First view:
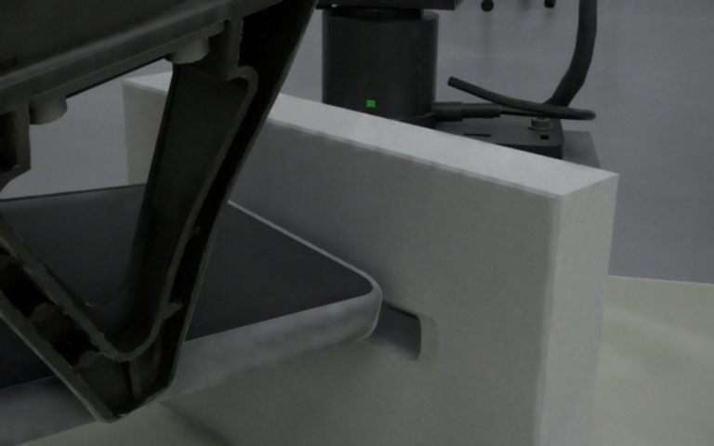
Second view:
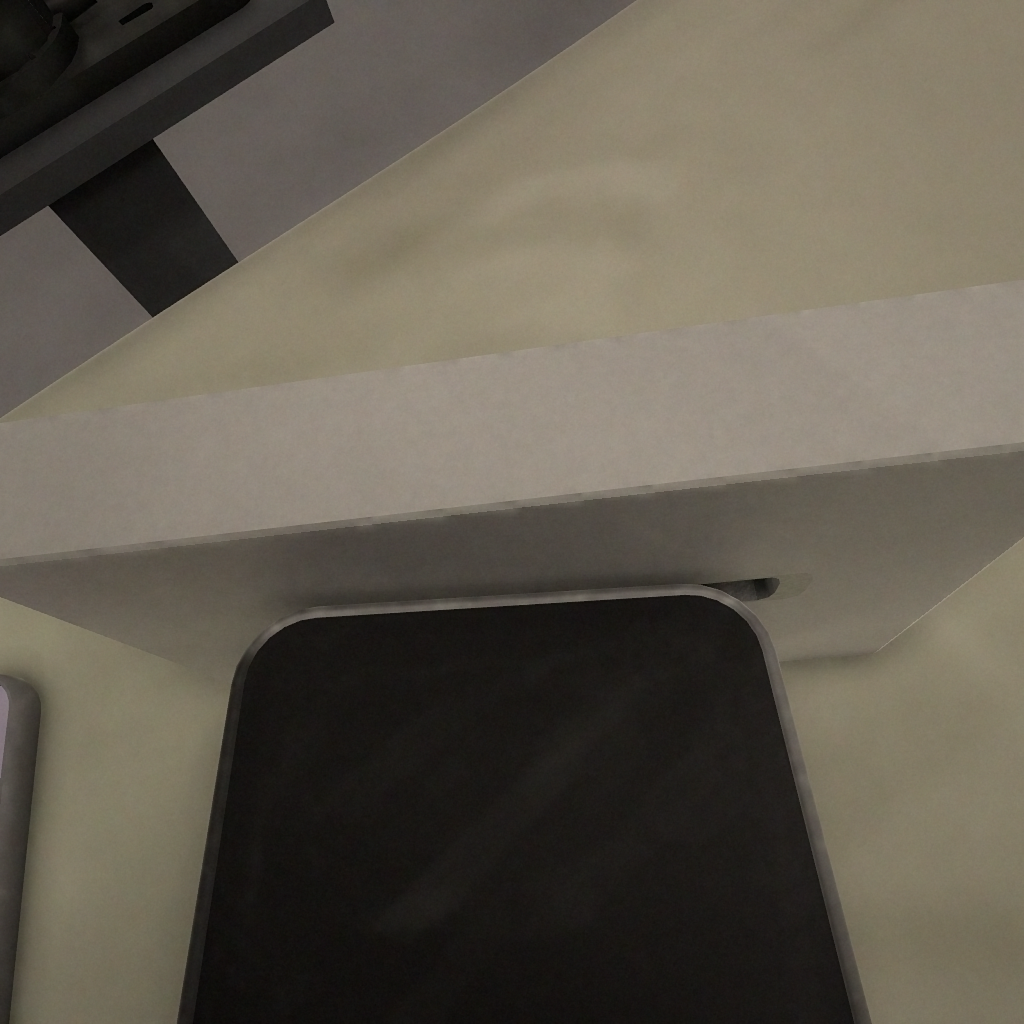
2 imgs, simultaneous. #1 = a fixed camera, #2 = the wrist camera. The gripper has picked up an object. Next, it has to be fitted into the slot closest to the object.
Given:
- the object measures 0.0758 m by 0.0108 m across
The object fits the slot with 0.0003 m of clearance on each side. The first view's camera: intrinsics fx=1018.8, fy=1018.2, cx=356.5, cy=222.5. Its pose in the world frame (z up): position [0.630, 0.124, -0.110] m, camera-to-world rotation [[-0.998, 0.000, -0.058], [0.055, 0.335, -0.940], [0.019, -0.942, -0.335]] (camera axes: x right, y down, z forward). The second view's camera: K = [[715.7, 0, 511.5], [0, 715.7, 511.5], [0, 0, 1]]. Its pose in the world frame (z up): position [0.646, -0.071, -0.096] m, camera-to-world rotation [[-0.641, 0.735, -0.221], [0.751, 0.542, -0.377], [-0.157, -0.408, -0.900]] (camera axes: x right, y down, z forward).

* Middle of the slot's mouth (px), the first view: [300, 291]
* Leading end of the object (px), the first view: [284, 247]
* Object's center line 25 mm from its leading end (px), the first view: [203, 263]
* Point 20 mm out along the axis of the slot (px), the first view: [237, 315]
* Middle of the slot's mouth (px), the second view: [536, 610]
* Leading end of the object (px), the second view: [501, 603]
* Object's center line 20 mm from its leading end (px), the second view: [507, 738]
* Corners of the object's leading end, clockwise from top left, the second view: [279, 602], [719, 575], [705, 604], [300, 630]
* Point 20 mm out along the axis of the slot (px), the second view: [544, 737]
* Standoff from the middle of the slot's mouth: 2 mm
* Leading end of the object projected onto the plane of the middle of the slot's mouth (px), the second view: [500, 593]
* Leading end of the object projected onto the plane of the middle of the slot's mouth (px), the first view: [288, 246]

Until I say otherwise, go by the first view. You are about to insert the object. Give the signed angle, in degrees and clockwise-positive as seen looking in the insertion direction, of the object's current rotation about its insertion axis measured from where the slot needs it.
+7°

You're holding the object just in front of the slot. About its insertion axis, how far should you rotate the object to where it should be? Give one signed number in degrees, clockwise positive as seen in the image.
-7°

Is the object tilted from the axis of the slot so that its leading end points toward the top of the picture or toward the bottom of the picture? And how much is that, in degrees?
6° down

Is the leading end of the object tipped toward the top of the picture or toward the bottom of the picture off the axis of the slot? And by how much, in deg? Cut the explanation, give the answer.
6° down

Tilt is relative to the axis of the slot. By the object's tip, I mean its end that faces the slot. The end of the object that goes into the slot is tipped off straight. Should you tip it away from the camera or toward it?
toward

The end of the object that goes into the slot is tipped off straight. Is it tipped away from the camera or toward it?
away

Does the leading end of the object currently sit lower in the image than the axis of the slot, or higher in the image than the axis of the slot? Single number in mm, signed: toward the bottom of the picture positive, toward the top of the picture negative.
-11

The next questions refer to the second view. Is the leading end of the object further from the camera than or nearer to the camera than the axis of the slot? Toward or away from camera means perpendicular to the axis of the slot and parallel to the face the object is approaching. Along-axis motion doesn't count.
Nearer

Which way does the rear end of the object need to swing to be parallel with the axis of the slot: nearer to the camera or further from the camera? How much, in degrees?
7° further

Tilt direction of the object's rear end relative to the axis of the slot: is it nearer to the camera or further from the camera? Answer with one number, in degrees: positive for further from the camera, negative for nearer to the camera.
-7
